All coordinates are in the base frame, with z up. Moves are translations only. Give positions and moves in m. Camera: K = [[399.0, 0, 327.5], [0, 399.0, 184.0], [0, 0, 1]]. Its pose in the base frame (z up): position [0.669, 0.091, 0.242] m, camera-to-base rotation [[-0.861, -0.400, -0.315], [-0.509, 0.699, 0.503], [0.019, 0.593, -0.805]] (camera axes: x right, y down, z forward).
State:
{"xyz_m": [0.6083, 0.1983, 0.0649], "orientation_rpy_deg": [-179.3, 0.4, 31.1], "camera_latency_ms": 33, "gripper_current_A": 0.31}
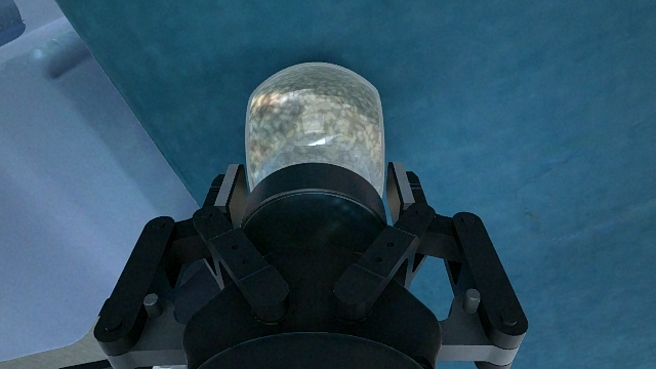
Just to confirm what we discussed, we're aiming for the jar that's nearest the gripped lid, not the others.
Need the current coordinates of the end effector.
[0.6083, 0.1983, 0.0649]

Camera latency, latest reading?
33 ms

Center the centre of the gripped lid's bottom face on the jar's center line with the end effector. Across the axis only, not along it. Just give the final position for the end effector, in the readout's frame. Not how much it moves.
[0.6088, 0.1957, 0.0649]
